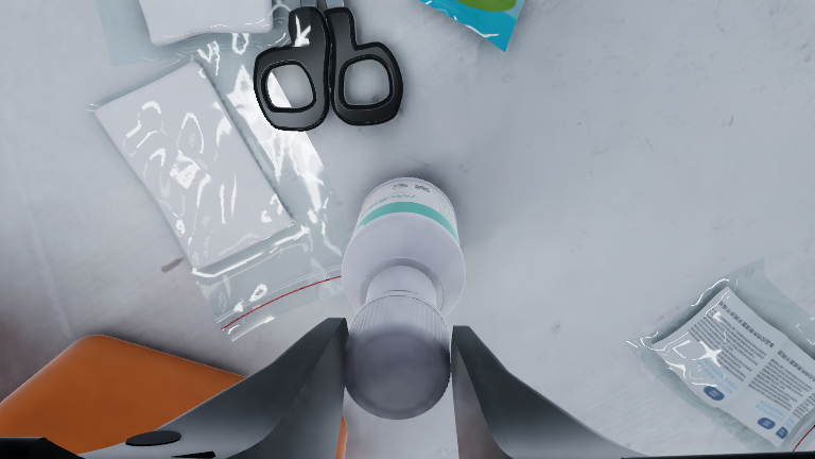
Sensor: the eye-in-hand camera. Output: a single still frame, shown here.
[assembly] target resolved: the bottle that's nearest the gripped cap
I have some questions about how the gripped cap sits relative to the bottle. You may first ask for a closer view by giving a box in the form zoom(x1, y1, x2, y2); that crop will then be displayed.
zoom(300, 210, 510, 420)
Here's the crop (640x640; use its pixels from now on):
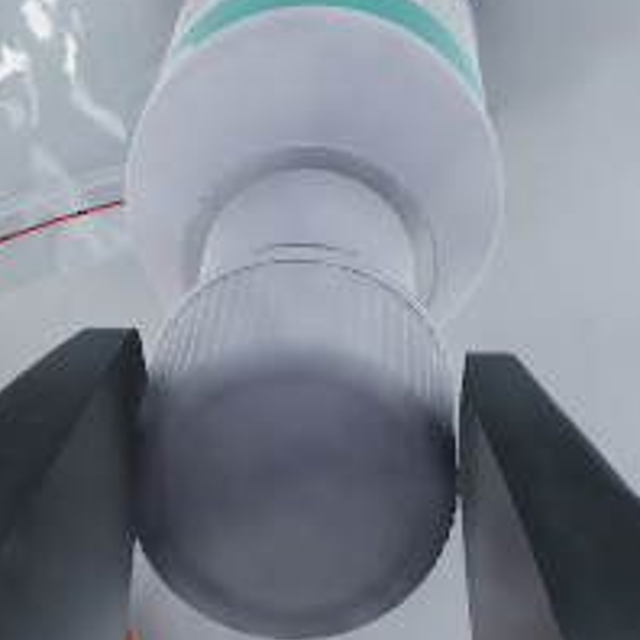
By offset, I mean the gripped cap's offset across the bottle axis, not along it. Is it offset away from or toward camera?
Toward
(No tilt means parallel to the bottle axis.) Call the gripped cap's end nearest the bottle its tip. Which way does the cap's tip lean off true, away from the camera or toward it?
Away
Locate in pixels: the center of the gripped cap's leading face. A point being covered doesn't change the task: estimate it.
(300, 389)
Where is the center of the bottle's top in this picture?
(302, 347)
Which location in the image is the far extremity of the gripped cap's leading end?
(290, 526)
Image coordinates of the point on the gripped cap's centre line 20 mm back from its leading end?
(290, 498)
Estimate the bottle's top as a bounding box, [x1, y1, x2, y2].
[188, 242, 417, 448]
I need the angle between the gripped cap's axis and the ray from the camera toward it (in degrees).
26°
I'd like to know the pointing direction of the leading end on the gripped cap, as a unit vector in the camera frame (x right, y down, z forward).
[0.03, -0.26, 0.97]
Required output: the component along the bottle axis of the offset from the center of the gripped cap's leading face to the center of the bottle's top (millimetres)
13 mm
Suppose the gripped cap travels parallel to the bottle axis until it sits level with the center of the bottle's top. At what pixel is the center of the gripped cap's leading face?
(305, 324)
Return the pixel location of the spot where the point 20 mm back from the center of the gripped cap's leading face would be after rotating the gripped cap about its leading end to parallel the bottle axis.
(291, 513)
